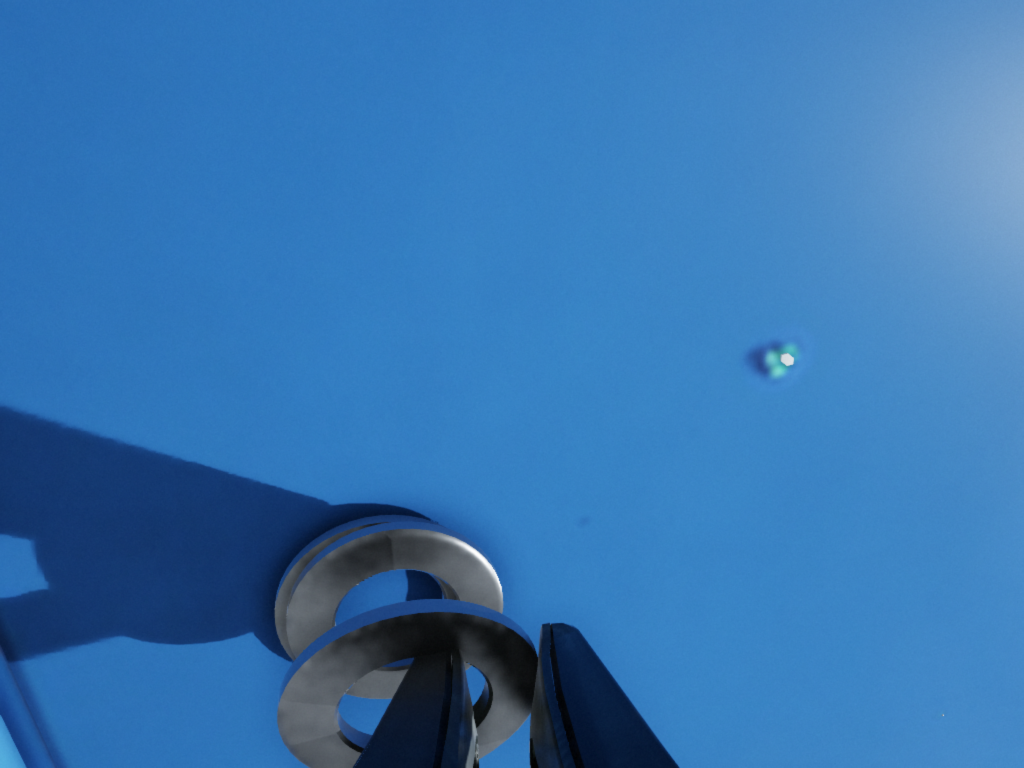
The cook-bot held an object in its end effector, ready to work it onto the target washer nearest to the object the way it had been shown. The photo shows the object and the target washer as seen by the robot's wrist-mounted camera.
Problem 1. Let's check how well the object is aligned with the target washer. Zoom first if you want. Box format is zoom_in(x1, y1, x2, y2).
zoom_in(140, 238, 670, 768)
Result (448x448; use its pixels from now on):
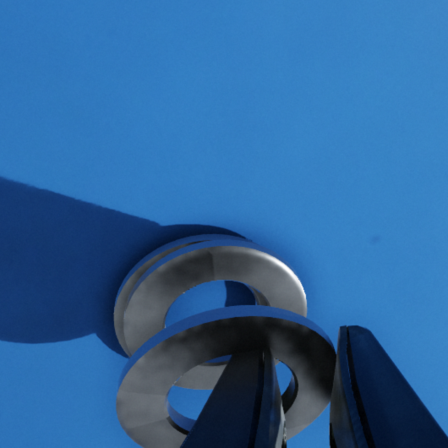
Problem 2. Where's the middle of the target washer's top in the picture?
x=218, y=324
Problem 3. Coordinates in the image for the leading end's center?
x=229, y=381
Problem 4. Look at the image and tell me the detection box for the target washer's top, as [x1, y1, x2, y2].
[124, 248, 307, 393]
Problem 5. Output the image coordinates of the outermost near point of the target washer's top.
x=207, y=249
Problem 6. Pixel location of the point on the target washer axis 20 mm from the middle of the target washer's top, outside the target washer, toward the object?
x=231, y=422
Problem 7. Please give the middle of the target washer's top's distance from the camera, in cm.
11.9 cm
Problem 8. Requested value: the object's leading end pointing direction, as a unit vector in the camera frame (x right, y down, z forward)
[-0.22, -0.54, 0.81]
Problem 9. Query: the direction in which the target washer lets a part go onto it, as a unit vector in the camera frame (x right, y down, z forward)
[-0.21, -0.43, 0.88]
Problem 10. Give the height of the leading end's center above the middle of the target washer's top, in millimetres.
18.2 mm
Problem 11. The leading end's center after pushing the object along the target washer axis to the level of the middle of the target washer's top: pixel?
x=217, y=295
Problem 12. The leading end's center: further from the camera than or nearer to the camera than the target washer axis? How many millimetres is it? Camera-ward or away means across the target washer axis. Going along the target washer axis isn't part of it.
nearer, 5.9 mm
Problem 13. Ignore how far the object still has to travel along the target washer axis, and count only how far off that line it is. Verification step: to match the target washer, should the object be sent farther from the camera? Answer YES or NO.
YES
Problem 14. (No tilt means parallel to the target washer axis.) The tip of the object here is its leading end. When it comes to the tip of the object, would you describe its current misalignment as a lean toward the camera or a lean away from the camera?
Toward
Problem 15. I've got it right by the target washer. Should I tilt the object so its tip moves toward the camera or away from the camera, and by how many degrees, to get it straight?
Tip away from the camera, 7°
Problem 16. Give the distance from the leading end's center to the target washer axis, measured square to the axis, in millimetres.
6.0 mm
